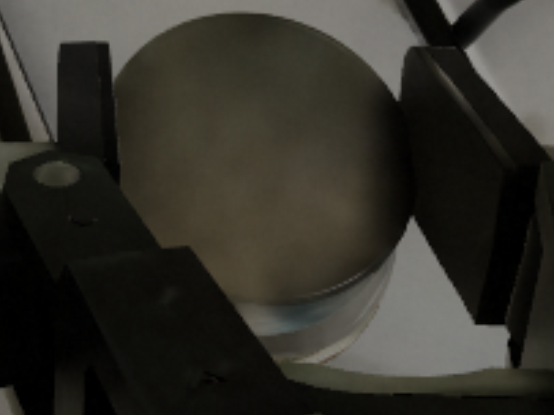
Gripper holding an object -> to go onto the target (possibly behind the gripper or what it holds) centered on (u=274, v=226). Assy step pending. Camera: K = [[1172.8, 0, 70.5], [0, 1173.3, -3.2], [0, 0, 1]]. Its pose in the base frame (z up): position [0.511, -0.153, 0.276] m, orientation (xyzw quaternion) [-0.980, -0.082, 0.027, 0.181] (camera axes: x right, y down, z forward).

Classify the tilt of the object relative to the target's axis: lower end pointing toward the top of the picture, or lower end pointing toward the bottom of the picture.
down
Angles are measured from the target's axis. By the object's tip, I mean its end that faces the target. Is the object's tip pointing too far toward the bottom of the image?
Yes
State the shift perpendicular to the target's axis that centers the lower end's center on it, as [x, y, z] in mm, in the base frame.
[6.7, -2.9, 0.0]
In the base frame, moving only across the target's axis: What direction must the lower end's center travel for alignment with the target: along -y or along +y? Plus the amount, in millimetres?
-y, 2.9 mm
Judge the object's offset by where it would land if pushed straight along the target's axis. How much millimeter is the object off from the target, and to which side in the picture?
6.1 mm to the left
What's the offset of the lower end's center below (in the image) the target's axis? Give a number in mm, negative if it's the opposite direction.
-4.0
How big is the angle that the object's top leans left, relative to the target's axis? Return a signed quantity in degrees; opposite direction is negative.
-4
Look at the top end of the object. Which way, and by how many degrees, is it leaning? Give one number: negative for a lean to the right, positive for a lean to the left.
-4°
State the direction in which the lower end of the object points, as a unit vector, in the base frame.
[-0.04, -0.21, -0.98]
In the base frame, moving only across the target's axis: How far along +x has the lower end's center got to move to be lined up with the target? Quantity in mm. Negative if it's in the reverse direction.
6.7
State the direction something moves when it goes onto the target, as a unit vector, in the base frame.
[0.00, 0.00, -1.00]
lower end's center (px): (241, 186)
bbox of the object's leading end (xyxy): [91, 55, 391, 336]
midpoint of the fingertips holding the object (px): (248, 100)
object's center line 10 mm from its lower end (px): (253, 157)
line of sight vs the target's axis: 13°
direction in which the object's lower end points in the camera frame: [-0.05, 0.54, 0.84]
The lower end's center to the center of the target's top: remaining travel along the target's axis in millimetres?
Can't tell exactly from nearly end-on: probably 0 to 15 mm. A look from the side would help.
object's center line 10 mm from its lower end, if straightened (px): (249, 171)
